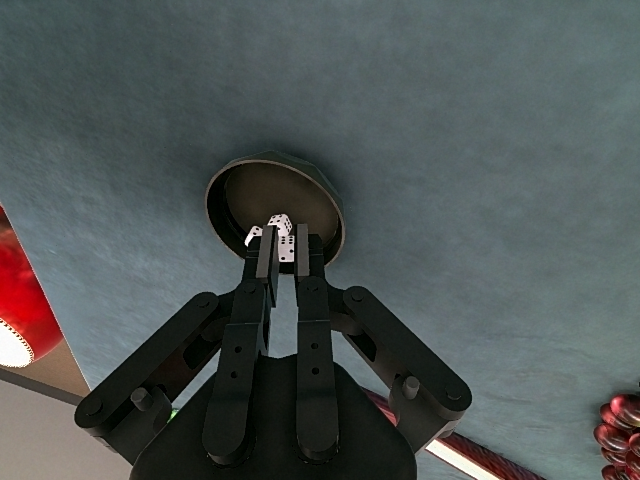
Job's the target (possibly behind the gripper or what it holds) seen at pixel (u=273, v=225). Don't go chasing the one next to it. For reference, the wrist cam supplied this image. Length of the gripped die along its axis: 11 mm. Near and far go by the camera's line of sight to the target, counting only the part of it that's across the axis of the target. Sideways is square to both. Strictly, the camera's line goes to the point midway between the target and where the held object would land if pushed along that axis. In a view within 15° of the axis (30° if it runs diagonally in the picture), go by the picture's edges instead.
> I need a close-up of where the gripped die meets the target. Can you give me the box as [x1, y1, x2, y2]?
[70, 60, 400, 390]
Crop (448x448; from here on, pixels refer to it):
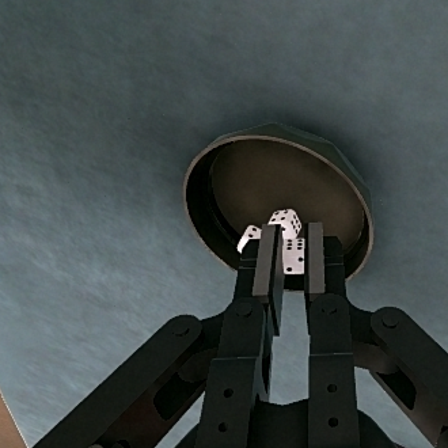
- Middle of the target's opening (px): (275, 224)
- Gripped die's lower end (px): (296, 247)
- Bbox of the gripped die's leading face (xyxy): [281, 236, 309, 259]
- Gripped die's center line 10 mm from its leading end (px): (295, 262)
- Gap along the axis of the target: 10 mm
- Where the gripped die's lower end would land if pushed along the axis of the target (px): (303, 231)
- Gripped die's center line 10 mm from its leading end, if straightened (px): (288, 264)

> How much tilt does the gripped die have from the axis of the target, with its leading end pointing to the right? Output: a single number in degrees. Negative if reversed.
-11

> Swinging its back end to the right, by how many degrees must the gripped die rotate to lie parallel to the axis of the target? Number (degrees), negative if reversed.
-11

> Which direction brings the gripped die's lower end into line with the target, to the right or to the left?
Left

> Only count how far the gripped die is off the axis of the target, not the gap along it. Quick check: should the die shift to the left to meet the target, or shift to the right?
It should shift to the left.

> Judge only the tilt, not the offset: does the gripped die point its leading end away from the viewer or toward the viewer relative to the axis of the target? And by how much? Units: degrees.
Away, 13 degrees
